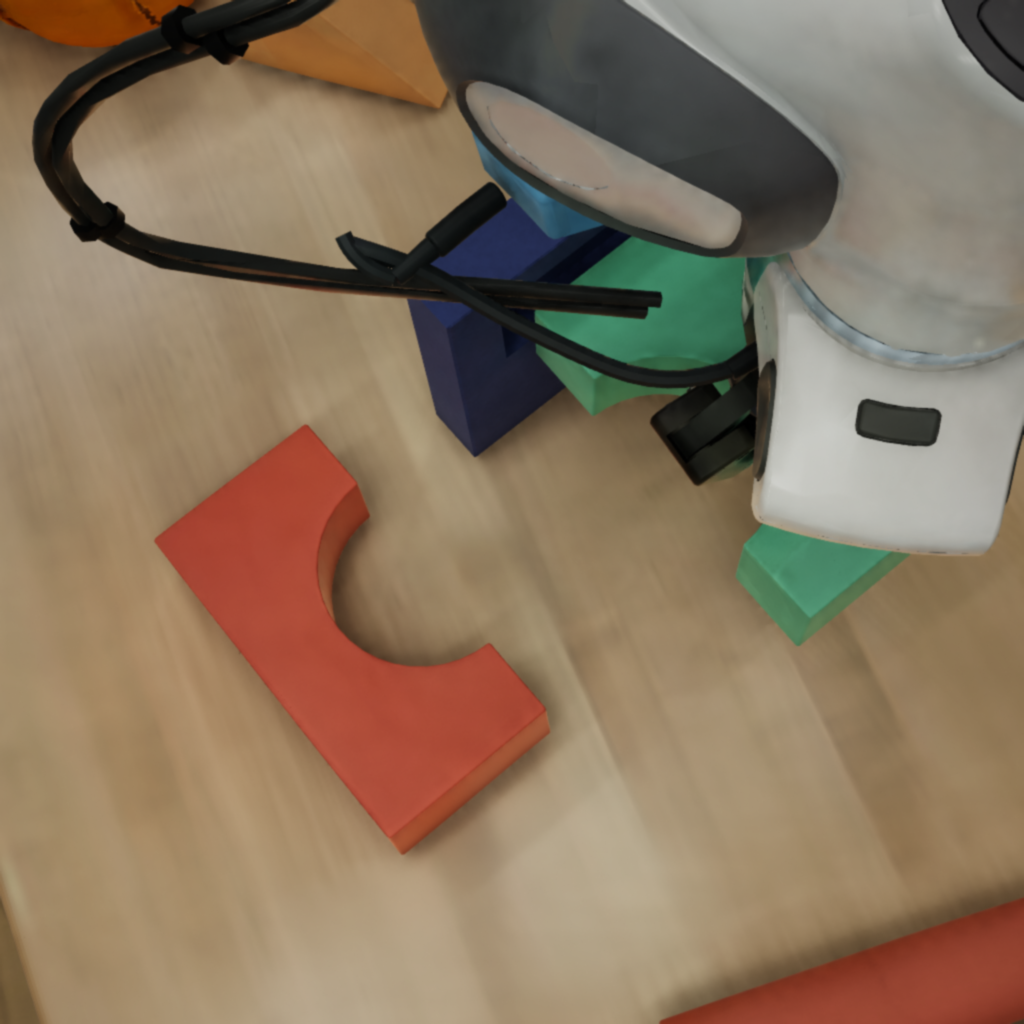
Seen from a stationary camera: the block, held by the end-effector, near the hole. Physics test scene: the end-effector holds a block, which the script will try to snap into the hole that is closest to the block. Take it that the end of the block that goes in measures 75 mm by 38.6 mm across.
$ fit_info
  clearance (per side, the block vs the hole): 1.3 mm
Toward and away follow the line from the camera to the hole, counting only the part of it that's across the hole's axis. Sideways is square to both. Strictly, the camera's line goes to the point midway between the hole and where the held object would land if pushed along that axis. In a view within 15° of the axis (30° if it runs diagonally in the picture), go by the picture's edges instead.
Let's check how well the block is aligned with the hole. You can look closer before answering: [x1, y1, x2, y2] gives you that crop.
[330, 0, 950, 620]
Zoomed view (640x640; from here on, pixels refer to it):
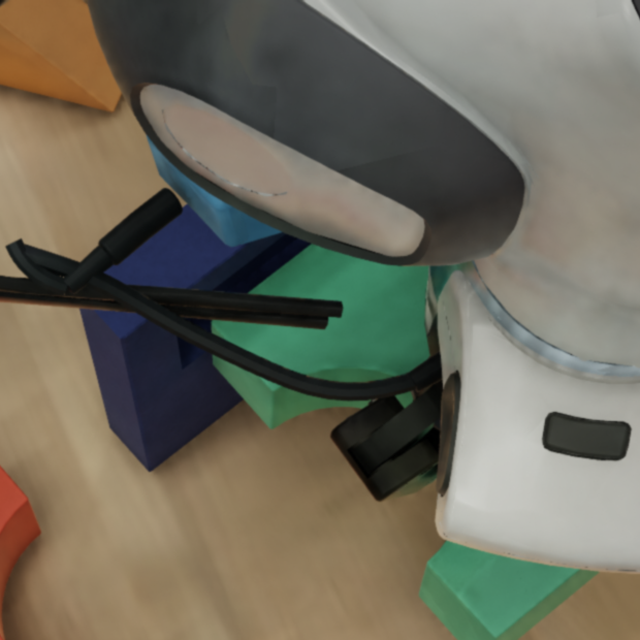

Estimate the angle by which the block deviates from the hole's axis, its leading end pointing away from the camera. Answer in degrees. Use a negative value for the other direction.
-2

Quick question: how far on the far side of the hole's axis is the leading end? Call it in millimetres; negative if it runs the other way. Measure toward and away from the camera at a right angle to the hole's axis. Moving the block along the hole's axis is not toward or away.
14.4

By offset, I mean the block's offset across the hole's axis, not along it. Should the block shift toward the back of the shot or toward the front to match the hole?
Toward the front

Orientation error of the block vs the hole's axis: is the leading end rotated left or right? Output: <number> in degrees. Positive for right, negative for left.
1

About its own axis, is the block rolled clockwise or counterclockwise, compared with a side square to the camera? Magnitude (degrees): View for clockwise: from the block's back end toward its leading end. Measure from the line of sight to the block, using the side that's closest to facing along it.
Clockwise, 18°

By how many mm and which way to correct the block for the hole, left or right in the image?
6.9 mm left

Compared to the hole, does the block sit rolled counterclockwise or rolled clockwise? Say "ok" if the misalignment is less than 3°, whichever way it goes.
ok

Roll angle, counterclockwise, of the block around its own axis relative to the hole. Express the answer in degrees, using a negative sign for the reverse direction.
0
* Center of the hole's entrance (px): (261, 281)
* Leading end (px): (288, 281)
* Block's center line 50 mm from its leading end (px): (378, 378)
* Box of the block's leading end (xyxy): [208, 197, 369, 362]
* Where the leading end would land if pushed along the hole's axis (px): (285, 278)
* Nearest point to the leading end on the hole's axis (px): (264, 284)
